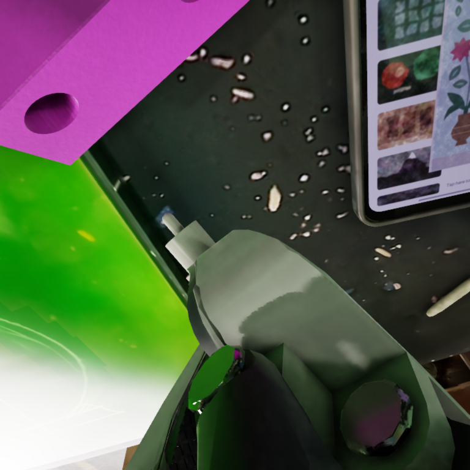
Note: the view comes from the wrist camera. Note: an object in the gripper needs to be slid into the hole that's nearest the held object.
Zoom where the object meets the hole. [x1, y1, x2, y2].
[0, 0, 270, 270]
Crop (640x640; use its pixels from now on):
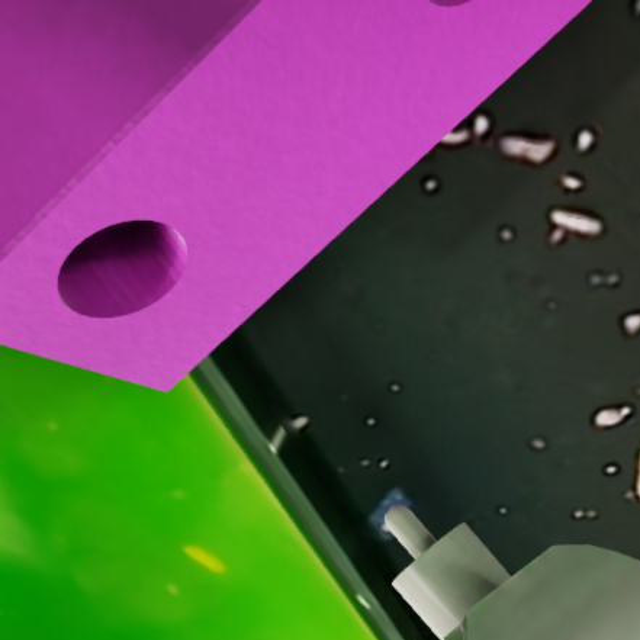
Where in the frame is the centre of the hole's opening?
(125, 271)
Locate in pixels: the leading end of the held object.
(389, 508)
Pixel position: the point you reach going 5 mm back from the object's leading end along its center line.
(421, 545)
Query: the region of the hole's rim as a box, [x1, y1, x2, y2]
[57, 220, 187, 317]
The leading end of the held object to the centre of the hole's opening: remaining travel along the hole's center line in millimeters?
34.6 mm
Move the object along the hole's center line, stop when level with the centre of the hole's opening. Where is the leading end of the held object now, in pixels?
(203, 257)
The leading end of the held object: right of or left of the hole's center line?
Right
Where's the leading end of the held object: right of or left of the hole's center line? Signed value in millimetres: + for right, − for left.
7.3
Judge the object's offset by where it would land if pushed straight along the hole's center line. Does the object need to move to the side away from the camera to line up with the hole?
No
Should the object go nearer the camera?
Yes
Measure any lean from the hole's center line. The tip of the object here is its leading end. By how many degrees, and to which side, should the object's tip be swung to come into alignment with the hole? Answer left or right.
4.5 degrees, right
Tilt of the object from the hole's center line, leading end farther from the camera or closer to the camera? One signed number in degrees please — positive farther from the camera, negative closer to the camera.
-7.7
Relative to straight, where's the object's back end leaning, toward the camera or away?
It's leaning away from the camera.
